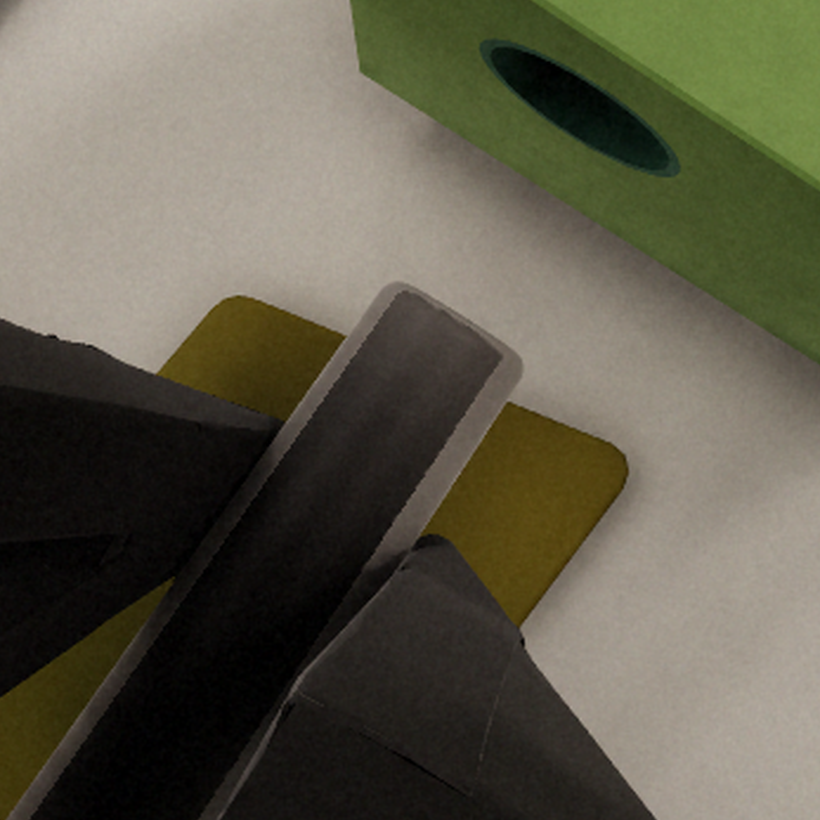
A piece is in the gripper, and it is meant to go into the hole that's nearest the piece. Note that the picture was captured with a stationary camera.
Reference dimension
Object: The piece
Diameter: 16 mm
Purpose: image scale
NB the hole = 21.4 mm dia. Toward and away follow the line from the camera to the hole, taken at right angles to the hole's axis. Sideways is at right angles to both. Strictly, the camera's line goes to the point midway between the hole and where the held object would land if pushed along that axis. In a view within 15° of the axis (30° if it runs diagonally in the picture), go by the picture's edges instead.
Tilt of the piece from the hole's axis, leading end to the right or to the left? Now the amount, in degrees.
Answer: 0 degrees
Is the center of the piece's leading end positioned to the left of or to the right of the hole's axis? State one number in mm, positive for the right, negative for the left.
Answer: +1.7
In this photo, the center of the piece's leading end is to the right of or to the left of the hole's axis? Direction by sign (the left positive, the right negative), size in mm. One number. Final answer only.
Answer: -1.7
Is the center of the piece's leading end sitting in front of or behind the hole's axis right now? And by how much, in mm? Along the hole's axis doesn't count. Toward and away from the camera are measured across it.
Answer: behind, 1.2 mm
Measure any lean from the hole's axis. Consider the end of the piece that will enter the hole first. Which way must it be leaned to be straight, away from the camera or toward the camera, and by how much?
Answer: Away from the camera, 2°
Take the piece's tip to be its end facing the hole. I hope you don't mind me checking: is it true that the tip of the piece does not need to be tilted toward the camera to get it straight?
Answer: Yes
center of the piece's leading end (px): (462, 317)
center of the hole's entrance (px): (580, 111)
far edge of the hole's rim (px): (567, 131)
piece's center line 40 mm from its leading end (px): (200, 704)
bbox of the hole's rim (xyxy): [489, 46, 669, 170]
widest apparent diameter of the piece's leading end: 164 px
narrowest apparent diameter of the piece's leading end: 6 px
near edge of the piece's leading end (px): (464, 315)
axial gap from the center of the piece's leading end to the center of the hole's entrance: 23.6 mm
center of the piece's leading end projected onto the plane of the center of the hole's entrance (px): (592, 122)
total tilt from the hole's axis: 2 degrees
